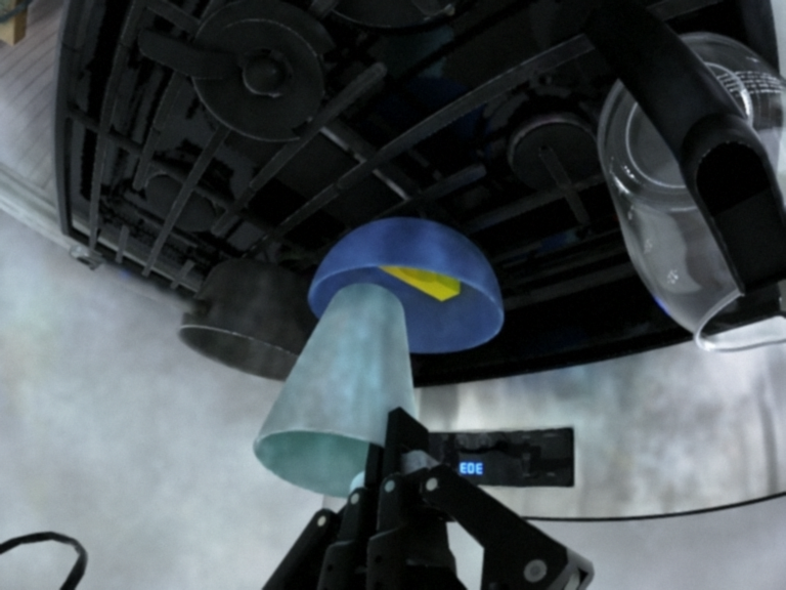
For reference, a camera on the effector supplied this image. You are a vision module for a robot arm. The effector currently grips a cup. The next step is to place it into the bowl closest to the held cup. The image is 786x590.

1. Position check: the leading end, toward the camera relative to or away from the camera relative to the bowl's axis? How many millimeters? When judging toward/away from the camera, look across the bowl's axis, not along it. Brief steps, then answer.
Leading end at [367, 311], bowl at [404, 319]
Gap along the axis ≈ 13.8 mm
Pushed straight in, it lands at [370, 295]
Its miss has a component of 18.9 px toward the camera
Scale that way ≈ 0.53 px/mm
Offset = 18.9 / 0.53 = 35.7 mm
Answer: Toward, 35.7 mm
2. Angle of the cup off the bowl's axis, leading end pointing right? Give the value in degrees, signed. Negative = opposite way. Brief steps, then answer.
Leading end at [367, 311]
50 mm back along its center line: [357, 361]
If it were straight, that would be at [355, 375]
The difference has a component of 0.8 px right
At about 1.49 px/mm, that's 0.8 / 1.49 = 0.5 mm
Its rear end leans asin(0.5 / 50) = 1° that way, so its leading end points left
Answer: -1
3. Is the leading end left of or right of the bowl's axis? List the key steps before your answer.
Leading end at [367, 311], bowl at [404, 319]
Gap along the axis ≈ 13.8 mm
Pushed straight in, it lands at [370, 295]
Its miss has a component of 37.4 px left
Scale that way ≈ 1.23 px/mm
Offset = 37.4 / 1.23 = 30.4 mm
Answer: Left
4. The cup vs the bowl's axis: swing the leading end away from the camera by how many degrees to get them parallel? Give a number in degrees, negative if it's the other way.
-24
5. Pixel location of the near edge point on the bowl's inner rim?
[417, 269]
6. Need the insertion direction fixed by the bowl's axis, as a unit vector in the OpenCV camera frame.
[0.13, -0.87, 0.47]
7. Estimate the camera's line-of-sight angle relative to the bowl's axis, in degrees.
66 degrees
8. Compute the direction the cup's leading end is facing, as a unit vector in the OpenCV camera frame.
[0.08, -0.61, 0.79]
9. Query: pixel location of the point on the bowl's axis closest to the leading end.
[402, 334]
